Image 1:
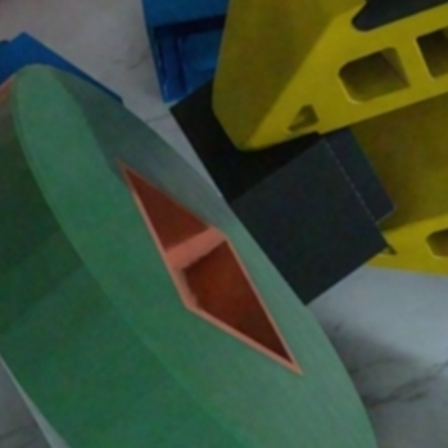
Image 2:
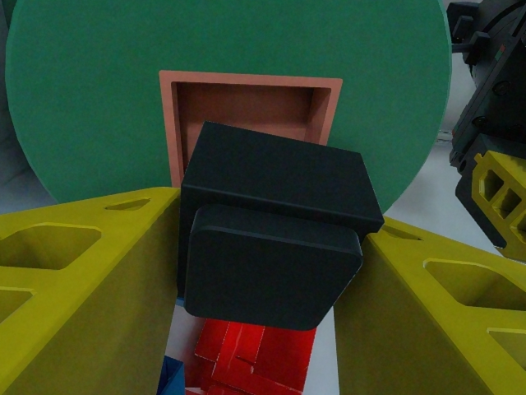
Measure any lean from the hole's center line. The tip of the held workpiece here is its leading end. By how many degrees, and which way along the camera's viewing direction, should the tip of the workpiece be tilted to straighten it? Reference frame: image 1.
9° away from the camera
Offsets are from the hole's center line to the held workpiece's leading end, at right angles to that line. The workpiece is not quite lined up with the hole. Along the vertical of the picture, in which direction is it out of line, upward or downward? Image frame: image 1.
Upward
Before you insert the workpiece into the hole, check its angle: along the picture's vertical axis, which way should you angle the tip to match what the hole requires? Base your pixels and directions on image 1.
Down
